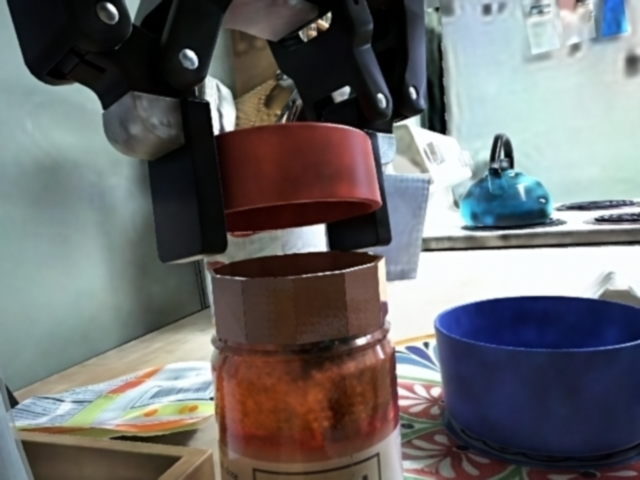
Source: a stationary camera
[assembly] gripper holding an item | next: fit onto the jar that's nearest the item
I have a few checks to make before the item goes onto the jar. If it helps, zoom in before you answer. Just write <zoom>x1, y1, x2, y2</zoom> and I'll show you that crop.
<zoom>110, 50, 480, 420</zoom>
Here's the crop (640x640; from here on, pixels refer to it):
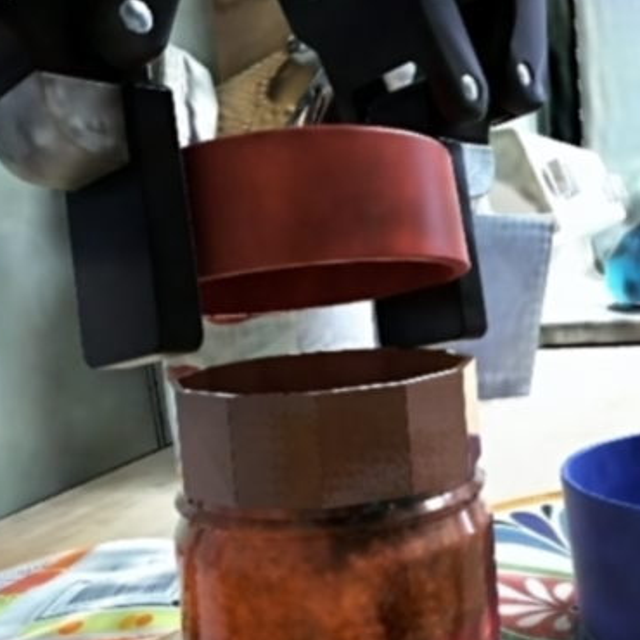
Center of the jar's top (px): (321, 367)
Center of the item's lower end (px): (298, 291)
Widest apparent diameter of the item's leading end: 351 px
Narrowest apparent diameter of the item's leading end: 48 px
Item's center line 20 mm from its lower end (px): (284, 172)
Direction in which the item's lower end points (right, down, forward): [0.12, 0.99, -0.09]
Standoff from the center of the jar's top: 12.5 mm
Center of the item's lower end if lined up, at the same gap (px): (315, 290)
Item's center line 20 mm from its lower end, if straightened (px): (287, 168)
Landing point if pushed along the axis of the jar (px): (304, 367)
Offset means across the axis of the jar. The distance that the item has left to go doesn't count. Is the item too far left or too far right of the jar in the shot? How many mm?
Left, 2.8 mm
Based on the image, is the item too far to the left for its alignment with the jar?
Yes
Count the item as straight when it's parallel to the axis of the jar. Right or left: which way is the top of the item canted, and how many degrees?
Left, 2 degrees
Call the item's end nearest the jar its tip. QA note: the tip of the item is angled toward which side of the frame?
Right
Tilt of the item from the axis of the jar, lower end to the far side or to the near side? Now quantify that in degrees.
Near side, 11 degrees
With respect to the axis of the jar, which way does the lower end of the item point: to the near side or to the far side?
Near side
